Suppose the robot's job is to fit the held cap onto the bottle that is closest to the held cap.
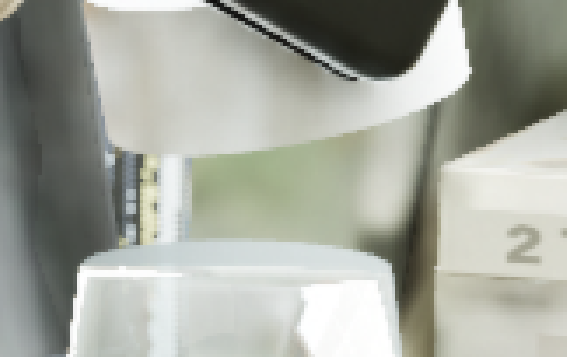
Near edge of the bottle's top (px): (235, 295)
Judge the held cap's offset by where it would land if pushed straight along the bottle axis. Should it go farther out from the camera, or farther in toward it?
Farther in toward the camera, 3.3 mm.
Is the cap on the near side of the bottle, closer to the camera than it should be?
No
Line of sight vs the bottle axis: 80 deg
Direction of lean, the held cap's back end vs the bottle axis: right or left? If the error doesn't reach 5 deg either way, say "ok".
Left
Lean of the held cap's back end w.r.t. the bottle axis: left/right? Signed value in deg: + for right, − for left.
-11
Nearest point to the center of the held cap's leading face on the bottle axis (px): (237, 108)
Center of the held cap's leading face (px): (289, 102)
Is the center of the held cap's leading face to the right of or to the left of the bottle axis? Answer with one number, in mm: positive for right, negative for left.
4.2
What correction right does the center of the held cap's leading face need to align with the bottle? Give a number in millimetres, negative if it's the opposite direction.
-4.2
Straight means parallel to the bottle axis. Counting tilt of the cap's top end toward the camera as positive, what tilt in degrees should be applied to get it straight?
-4°
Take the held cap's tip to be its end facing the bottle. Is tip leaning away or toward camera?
away
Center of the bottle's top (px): (235, 266)
